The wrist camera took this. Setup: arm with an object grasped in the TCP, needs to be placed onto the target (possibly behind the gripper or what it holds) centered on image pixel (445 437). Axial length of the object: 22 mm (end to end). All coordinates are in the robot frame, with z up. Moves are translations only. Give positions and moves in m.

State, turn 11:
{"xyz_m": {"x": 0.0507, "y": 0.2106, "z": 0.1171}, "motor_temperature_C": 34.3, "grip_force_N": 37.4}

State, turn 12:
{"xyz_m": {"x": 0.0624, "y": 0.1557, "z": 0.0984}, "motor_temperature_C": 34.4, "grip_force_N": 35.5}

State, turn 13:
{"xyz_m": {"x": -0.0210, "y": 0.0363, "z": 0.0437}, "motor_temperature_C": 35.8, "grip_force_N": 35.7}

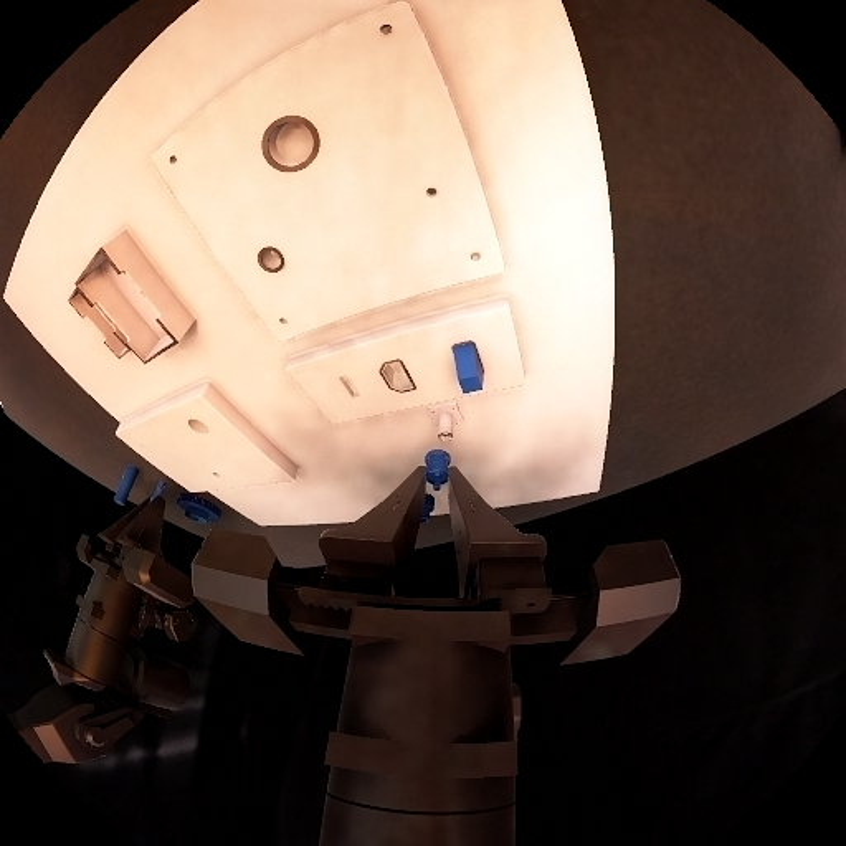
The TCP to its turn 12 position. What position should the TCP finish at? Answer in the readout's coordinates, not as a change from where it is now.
{"x": 0.0624, "y": 0.1557, "z": 0.0984}
